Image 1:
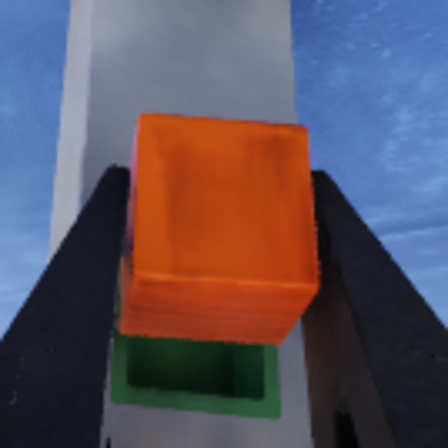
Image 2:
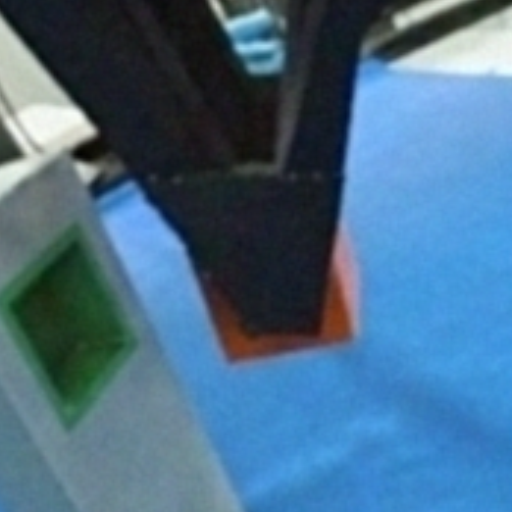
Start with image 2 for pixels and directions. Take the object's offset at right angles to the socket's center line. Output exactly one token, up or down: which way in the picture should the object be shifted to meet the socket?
down
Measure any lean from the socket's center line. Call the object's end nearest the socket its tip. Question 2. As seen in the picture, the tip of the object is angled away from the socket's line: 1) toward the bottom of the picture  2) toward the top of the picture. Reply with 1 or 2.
1
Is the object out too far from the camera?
Yes
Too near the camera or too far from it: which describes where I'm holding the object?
Too far from it.
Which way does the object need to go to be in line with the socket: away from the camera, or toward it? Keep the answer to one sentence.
It needs to go toward the camera.
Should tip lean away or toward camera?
away
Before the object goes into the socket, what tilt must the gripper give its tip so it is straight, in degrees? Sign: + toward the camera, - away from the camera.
-13°
